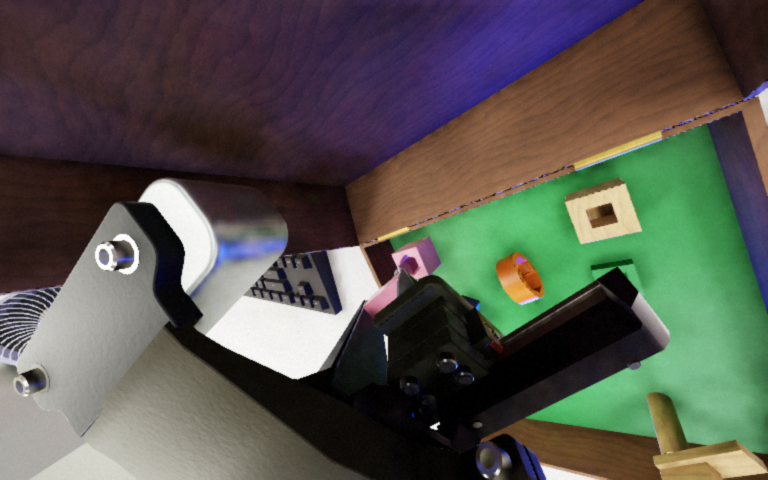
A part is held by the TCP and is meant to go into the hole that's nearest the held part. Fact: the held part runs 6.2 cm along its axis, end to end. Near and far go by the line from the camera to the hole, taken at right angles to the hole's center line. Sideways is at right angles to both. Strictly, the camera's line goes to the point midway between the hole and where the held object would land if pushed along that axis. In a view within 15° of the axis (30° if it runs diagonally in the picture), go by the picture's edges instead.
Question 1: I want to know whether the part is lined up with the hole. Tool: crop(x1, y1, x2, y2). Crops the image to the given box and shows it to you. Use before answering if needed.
crop(350, 230, 450, 330)
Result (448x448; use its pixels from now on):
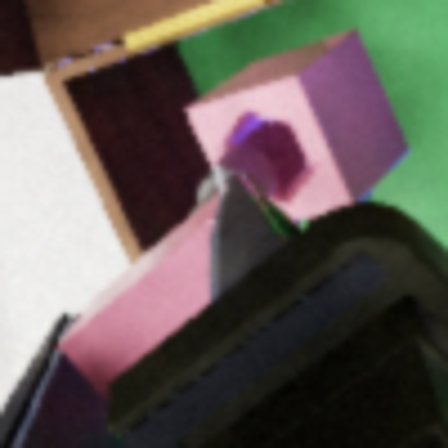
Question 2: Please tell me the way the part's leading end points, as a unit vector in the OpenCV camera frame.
[0.26, -0.20, 0.95]
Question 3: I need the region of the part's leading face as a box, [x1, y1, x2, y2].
[214, 146, 276, 206]
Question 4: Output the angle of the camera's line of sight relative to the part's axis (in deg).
20
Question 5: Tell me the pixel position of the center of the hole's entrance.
(267, 157)
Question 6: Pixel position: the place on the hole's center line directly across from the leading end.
(259, 164)
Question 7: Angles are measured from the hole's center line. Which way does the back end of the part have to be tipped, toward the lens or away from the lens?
Away from the lens
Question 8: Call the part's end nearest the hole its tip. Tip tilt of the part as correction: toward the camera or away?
As correction, the tip should be tilted 20° toward the camera.
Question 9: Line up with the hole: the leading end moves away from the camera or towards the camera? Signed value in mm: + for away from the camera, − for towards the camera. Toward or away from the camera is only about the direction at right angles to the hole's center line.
-4.3
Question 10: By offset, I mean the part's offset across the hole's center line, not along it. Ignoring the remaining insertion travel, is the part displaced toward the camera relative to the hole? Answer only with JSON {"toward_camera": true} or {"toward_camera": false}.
{"toward_camera": false}
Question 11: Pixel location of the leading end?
(245, 176)
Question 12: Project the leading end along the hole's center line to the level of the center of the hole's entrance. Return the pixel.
(253, 169)
